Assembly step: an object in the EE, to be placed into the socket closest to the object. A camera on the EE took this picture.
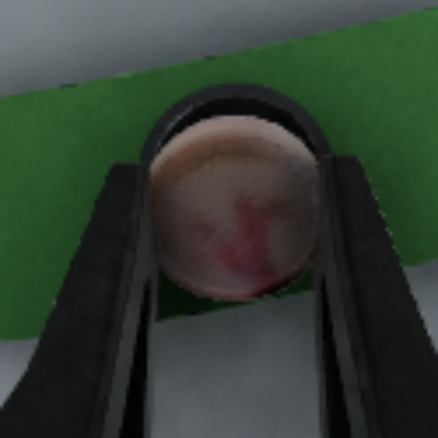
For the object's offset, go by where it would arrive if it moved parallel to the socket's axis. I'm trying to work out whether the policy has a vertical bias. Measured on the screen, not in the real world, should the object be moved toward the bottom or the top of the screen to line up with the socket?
Top
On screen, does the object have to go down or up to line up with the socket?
Up
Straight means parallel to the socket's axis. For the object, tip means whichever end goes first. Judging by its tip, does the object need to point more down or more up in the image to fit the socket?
down
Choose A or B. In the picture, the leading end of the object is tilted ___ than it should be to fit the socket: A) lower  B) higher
B
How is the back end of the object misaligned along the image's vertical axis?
Tilted down
